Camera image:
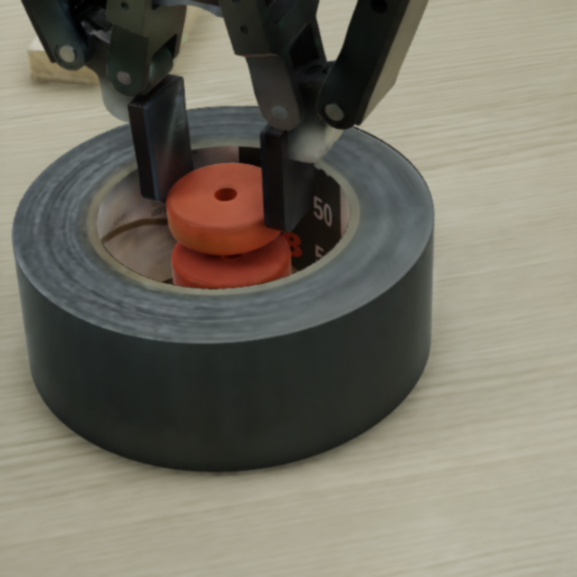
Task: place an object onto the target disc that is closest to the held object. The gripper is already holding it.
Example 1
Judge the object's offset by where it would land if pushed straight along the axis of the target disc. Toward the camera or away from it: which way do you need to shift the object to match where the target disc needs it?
Toward

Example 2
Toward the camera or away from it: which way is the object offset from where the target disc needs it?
Away

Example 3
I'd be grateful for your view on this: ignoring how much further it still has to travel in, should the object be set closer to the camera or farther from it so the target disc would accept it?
closer

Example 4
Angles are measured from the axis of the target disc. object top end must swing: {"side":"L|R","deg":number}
{"side":"R","deg":2}
